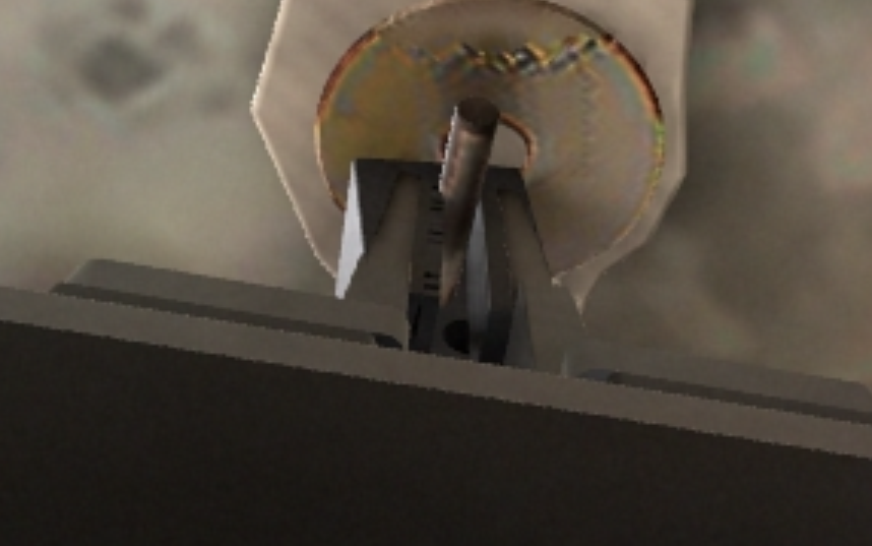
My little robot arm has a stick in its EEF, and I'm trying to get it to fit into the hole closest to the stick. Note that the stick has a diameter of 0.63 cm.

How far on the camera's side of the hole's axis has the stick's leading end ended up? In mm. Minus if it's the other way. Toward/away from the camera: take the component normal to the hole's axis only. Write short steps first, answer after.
Leading end at [437, 292], hole at [468, 336]
Gap along the axis ≈ 5.8 mm
Pushed straight in, it lands at [432, 317]
Its miss has a component of 11.5 px farther from the camera
Scale that way ≈ 3.94 px/mm
Offset = 11.5 / 3.94 = 2.9 mm
=> -2.9

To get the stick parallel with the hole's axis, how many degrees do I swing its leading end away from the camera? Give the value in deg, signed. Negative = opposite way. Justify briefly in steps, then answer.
If it were straight, the stick would be seen about 49° from end-on
It's seen about 37° from end-on
Its back end leans 49 - 37 = 12° closer to the camera, so its leading end points farther from the camera
=> -12

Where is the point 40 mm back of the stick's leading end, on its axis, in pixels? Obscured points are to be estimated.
[474, 126]

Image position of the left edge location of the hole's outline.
[442, 331]

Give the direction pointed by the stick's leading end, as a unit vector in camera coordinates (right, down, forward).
[-0.17, 0.61, 0.78]
